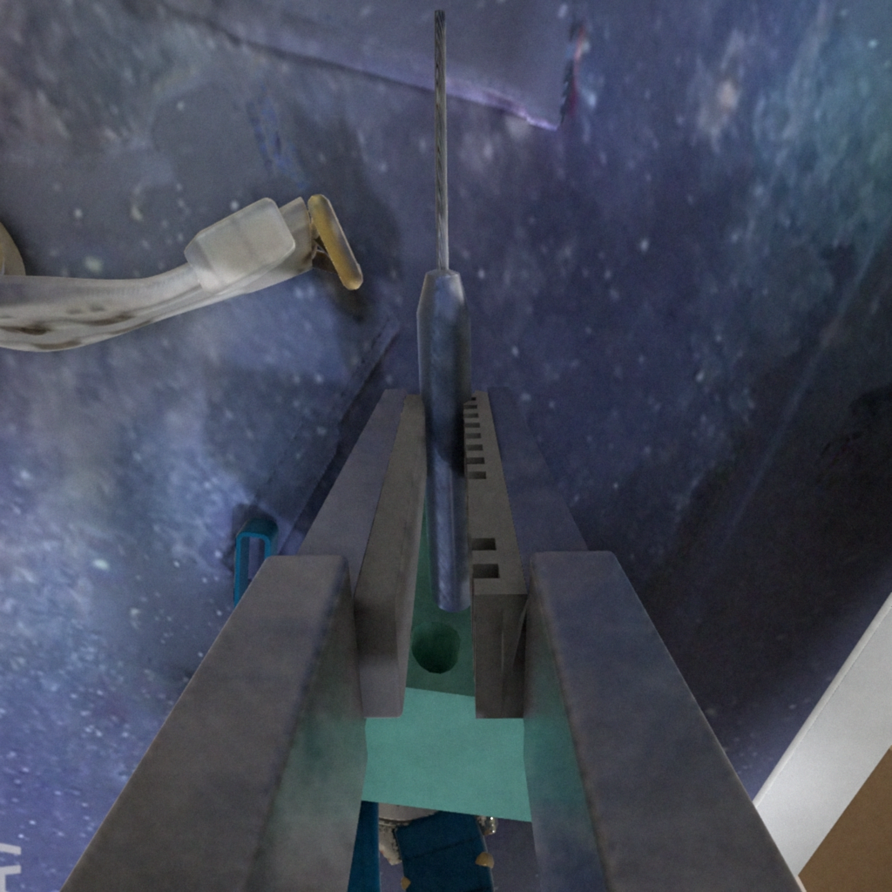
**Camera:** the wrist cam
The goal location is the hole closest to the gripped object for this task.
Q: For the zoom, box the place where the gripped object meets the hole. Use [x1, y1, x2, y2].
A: [300, 370, 700, 770]
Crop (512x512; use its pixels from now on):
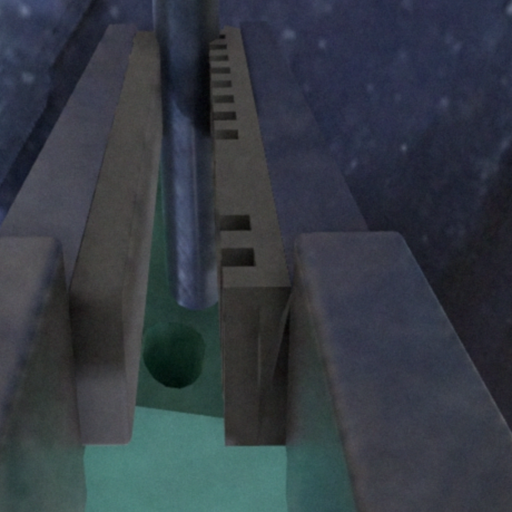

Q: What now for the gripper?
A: Swing the gripped object's rear end 11° to the right, pivoting on its leading end. Move the gripped object 1.1 mm to the left and 5.2 mm nearer to the camera. Then push it straight in.
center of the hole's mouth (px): (174, 353)
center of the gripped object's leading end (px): (196, 285)
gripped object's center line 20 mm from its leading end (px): (192, 154)
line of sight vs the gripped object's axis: 54°
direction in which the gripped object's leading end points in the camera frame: [0.03, 0.93, 0.37]
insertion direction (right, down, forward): [-0.17, 0.92, 0.36]
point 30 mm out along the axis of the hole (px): (214, 156)

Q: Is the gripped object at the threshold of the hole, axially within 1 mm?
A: no
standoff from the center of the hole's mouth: 7.8 mm
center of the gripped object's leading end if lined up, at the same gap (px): (183, 306)
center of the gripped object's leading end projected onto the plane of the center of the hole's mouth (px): (187, 330)
